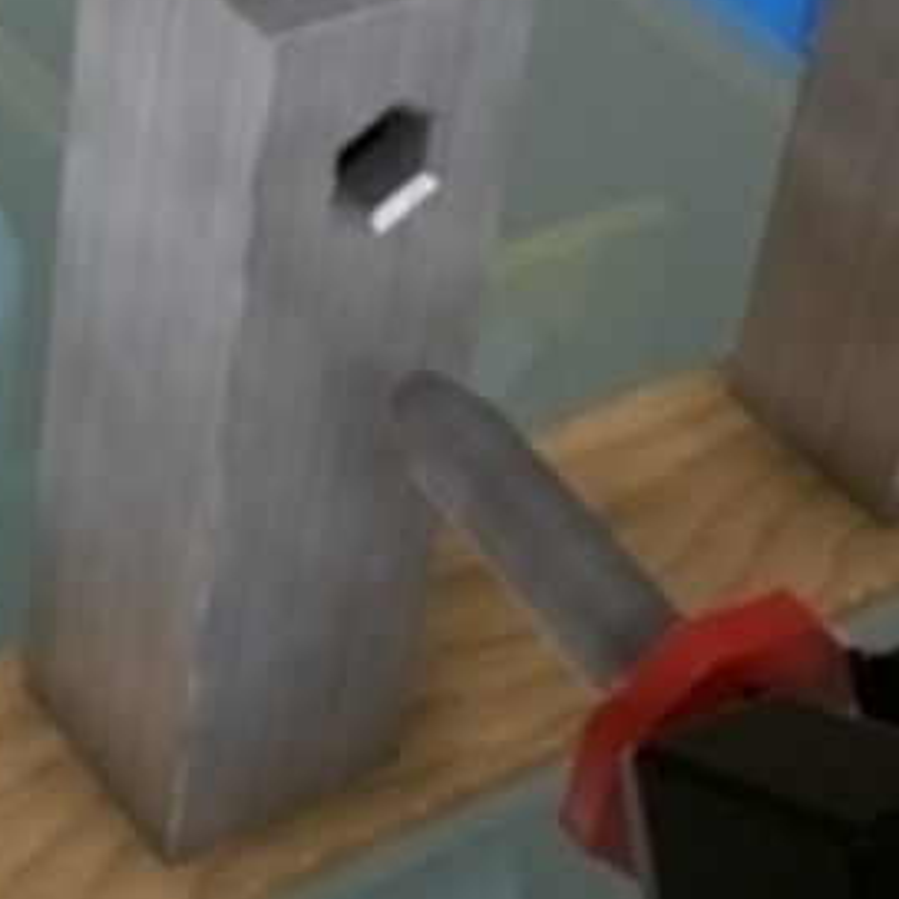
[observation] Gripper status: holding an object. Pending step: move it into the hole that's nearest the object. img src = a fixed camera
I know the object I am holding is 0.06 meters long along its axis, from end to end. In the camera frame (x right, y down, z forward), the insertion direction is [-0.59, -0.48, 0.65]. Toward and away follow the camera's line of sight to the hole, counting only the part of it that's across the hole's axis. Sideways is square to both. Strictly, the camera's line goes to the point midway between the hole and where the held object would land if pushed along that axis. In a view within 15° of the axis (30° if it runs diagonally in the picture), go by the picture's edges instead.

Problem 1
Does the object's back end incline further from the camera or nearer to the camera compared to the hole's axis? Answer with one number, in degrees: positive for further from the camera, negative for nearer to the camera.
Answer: -2
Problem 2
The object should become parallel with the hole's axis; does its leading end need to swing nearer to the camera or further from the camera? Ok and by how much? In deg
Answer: 2° nearer
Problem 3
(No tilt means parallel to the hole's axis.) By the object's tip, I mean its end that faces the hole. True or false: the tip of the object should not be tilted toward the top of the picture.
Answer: True
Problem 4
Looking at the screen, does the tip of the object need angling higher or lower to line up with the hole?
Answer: Lower
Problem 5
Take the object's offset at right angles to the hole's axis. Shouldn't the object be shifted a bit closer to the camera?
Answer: No
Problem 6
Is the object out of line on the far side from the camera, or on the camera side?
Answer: On the camera side, 1 mm.
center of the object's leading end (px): (411, 389)
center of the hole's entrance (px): (387, 167)
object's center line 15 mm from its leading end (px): (560, 562)
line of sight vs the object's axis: 53°
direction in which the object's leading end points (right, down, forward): [-0.52, -0.51, 0.69]
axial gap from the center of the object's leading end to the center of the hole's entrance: 13 mm
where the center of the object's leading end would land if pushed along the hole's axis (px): (282, 264)
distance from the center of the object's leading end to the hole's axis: 9 mm
